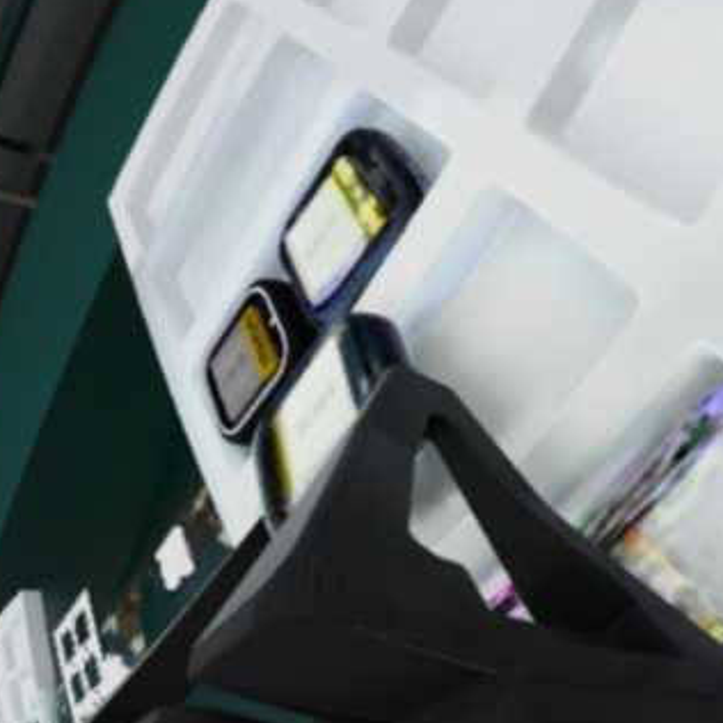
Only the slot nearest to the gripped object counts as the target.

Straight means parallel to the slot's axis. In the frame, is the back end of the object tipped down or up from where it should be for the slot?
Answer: up
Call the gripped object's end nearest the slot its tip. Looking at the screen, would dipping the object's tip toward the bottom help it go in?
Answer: No
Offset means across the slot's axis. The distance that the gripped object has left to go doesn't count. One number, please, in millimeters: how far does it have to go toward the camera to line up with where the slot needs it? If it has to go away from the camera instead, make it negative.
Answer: +9.0 mm
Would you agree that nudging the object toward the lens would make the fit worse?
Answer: No
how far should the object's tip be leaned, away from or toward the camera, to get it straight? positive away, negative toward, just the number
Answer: +9°
